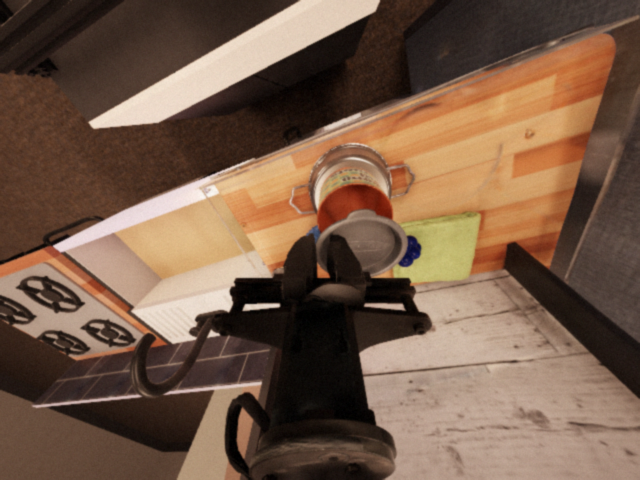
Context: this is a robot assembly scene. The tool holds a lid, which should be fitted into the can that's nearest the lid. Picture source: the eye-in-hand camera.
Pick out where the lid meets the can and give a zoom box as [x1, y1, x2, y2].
[260, 130, 440, 310]
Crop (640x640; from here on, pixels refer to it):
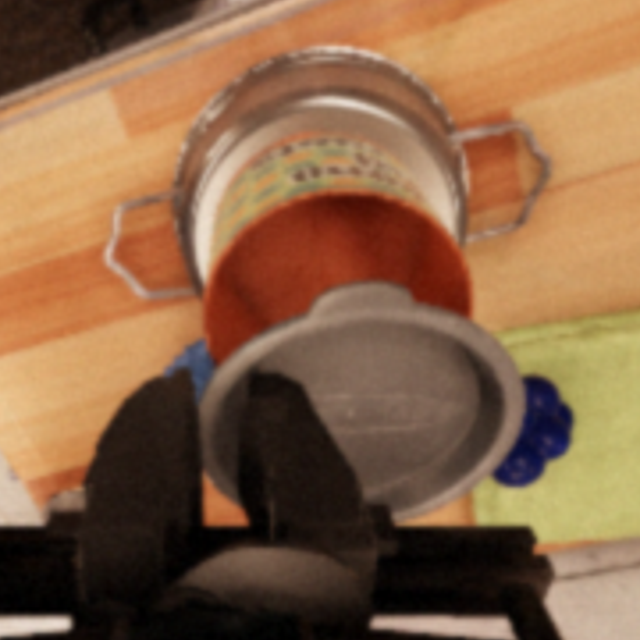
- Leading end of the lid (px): (351, 412)
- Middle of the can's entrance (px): (335, 320)
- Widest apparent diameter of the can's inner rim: 263 px
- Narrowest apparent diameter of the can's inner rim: 226 px
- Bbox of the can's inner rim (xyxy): [207, 192, 466, 424]
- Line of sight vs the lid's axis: 46°
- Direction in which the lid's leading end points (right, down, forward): [-0.01, -0.69, 0.72]
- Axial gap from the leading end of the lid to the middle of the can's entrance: 28.3 mm
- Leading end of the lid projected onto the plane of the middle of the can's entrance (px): (339, 345)
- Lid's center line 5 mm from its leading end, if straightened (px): (353, 427)

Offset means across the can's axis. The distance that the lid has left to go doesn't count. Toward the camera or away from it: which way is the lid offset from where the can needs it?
Away

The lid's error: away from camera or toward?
Away from the camera.

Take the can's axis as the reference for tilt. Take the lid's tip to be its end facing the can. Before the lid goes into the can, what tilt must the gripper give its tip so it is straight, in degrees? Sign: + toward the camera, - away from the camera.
-11°

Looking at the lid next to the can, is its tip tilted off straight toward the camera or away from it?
Its tip is tilted off toward the camera.
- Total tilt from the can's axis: 11°
